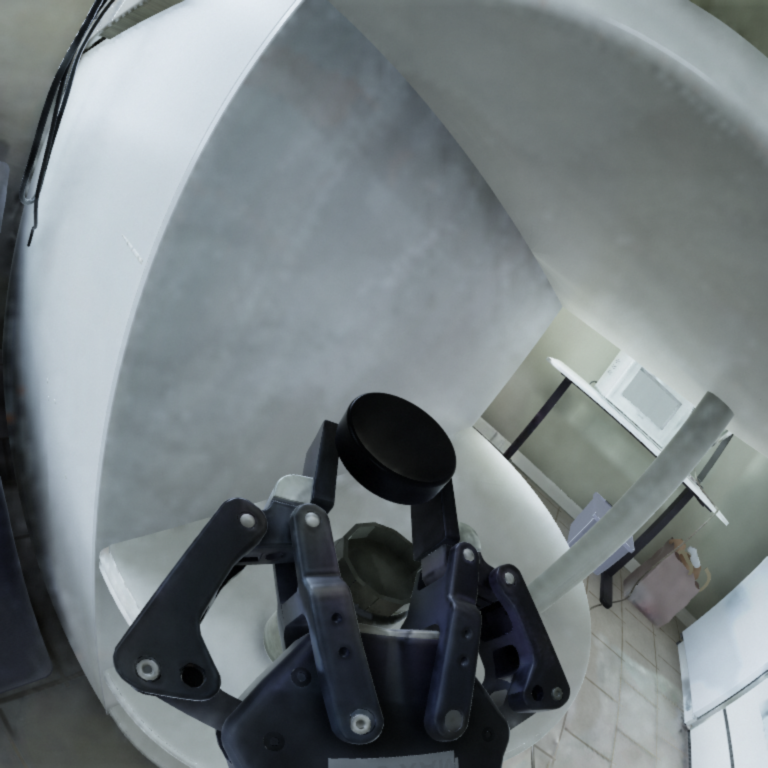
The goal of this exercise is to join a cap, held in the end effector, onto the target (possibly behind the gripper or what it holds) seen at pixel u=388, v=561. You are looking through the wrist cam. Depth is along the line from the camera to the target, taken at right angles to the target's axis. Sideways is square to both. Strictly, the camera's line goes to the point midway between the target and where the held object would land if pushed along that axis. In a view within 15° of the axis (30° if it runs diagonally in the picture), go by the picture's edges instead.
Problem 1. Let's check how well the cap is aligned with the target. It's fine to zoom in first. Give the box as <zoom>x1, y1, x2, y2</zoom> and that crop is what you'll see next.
<zoom>230, 420, 500, 690</zoom>
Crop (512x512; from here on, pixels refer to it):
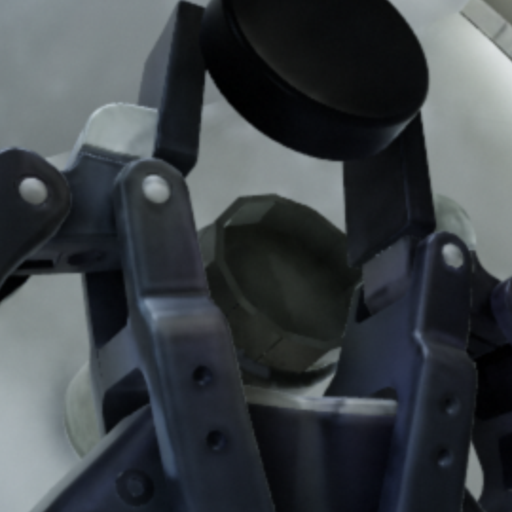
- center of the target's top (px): x=300, y=268
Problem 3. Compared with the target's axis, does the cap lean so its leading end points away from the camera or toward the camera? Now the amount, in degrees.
10 degrees away
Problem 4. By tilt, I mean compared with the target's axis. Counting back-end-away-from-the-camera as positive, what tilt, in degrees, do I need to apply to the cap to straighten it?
10 degrees
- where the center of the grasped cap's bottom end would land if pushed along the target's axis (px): x=228, y=164
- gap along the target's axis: 30.7 mm
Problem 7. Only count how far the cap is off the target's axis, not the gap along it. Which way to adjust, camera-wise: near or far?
Near.
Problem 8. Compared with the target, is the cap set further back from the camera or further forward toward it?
Further back
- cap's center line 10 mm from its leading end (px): x=328, y=33
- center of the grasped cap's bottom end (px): x=303, y=67
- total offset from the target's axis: 28.2 mm
